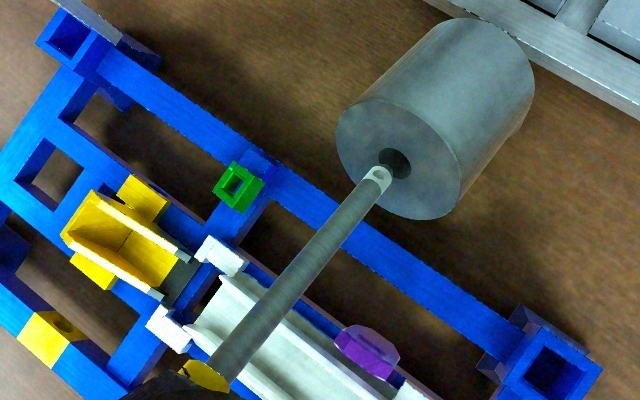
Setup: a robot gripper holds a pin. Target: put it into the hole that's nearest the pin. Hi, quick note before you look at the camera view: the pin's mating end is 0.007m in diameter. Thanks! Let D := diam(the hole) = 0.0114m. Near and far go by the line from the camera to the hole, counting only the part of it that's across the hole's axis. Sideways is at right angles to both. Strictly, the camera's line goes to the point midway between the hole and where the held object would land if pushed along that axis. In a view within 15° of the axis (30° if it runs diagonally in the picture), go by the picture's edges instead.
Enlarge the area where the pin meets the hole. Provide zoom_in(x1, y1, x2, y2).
zoom_in(330, 120, 430, 220)
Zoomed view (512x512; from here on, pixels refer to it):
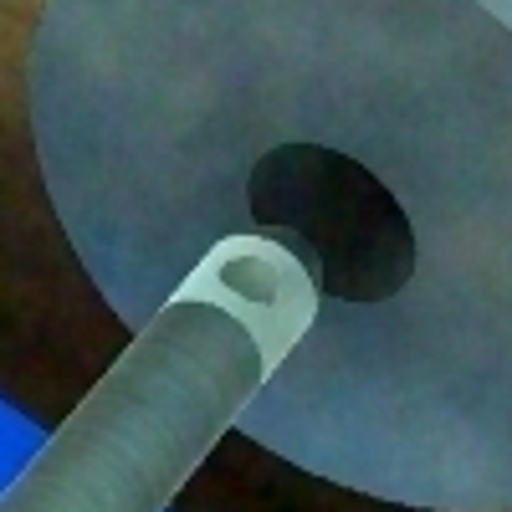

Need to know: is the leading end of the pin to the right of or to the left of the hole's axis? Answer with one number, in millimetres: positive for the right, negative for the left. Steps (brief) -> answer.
Leading end at (285, 257), hole at (331, 223)
Gap along the axis ≈ 4.1 mm
Pushed straight in, it lands at (322, 216)
Its miss has a component of 11.1 px to the left
Scale that way ≈ 17.21 px/mm
Offset = 11.1 / 17.21 = 0.6 mm
So: -0.6

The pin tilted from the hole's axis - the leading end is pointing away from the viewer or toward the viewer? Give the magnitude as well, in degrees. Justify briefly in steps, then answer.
Leading end at (285, 257)
20 mm back along its center line: (127, 448)
If it were straight, that would be at (92, 468)
The difference has a component of 34.8 px toward the viewer
At about 10.68 px/mm, that's 34.8 / 10.68 = 3.3 mm
Its tail end leans asin(3.3 / 20) = 9° that way, so its leading end points away from the viewer
So: Away, 9°
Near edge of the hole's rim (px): (375, 175)
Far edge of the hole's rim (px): (288, 269)
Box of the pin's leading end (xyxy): [240, 214, 330, 299]
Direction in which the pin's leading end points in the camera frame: [0.49, -0.54, 0.68]
